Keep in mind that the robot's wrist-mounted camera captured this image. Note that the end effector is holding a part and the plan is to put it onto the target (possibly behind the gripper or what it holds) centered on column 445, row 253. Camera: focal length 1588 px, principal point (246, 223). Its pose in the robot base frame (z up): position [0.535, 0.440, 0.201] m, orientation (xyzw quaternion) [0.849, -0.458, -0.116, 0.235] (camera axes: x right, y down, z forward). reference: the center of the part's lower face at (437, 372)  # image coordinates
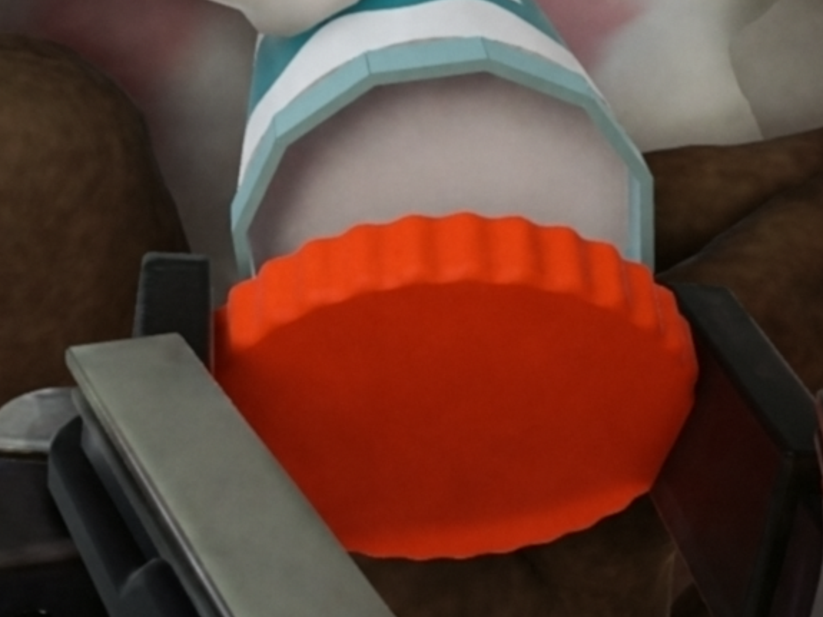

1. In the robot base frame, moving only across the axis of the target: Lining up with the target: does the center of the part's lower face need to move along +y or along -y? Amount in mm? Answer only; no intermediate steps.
3.6 mm +y

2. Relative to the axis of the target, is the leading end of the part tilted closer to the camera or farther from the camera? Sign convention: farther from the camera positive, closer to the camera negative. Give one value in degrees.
-17

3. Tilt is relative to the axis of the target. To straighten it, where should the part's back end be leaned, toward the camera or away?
It should be leaned toward the camera.

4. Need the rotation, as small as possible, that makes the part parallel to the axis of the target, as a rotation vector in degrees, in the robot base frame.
[-9, 16, 0]

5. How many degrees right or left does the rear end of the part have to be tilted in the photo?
6° right.

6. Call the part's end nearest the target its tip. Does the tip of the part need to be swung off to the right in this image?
No.

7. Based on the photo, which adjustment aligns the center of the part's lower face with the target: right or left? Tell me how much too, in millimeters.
3.6 mm right

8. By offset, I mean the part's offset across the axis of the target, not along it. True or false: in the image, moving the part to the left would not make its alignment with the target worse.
False

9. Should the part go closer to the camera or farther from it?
Closer

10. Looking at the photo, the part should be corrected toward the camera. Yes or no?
Yes

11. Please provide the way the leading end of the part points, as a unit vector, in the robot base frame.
[0.27, 0.15, -0.95]

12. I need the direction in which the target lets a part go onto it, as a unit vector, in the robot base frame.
[0.00, 0.00, -1.00]
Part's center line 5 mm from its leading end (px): (440, 412)
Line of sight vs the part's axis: 54°
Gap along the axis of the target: 9.6 mm
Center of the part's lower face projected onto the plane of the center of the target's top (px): (426, 321)
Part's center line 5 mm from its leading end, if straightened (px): (443, 401)
